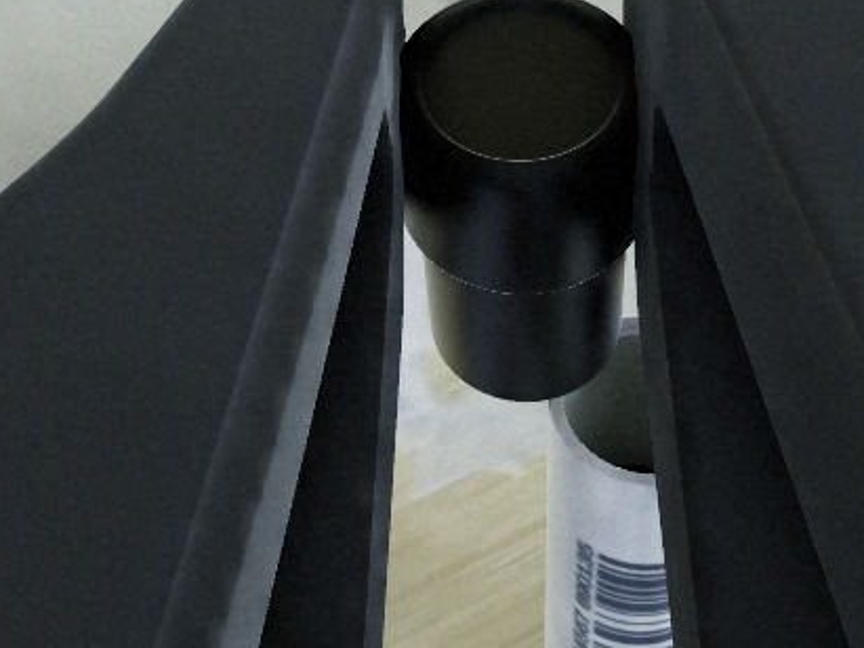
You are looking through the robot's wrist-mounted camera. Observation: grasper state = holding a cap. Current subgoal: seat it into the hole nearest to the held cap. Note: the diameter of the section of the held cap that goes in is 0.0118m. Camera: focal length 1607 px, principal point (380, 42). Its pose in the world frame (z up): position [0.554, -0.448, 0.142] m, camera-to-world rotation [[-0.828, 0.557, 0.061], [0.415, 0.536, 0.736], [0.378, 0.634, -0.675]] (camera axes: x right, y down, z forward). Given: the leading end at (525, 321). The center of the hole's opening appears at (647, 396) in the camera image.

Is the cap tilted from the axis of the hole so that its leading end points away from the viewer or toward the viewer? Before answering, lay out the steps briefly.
If it were straight, the cap would be seen about 35° from end-on
It's seen about 31° from end-on
Its back end leans 35 - 31 = 4° toward the viewer, so its leading end points away from the viewer
Final answer: Away
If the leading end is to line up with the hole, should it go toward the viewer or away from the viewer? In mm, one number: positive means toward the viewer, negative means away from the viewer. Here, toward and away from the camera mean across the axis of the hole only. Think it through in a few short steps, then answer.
Leading end at (525, 321), hole at (647, 396)
Gap along the axis ≈ 16.9 mm
Pushed straight in, it lands at (526, 462)
Its miss has a component of 75.4 px toward the viewer
Scale that way ≈ 12.43 px/mm
Offset = 75.4 / 12.43 = 6.1 mm
Final answer: -6.1
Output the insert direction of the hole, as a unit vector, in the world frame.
[0.38, 0.92, 0.00]
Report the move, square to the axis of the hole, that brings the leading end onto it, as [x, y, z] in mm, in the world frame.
[-9.4, 3.9, -1.2]
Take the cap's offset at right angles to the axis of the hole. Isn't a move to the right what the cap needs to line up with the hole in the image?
Yes
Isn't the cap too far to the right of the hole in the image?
No
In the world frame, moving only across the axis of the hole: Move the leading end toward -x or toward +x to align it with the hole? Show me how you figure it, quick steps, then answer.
Move to the right ≈ 8.3 mm, along [-0.80, 0.33, 0.50]
Move away from the viewer ≈ 6.1 mm, along [-0.46, 0.19, -0.87]
x: 8.3 × -0.8 + 6.1 × -0.46 = -9.4 mm
Final answer: -x
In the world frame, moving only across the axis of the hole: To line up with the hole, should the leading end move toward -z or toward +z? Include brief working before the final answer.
Move to the right ≈ 8.3 mm, along [-0.80, 0.33, 0.50]
Move away from the viewer ≈ 6.1 mm, along [-0.46, 0.19, -0.87]
z: 8.3 × 0.5 + 6.1 × -0.87 = -1.2 mm
Final answer: -z
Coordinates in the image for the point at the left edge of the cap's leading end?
(430, 314)
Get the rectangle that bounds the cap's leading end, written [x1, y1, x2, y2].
[430, 241, 621, 407]
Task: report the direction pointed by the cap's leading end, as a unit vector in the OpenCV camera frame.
[0.08, 0.65, 0.76]
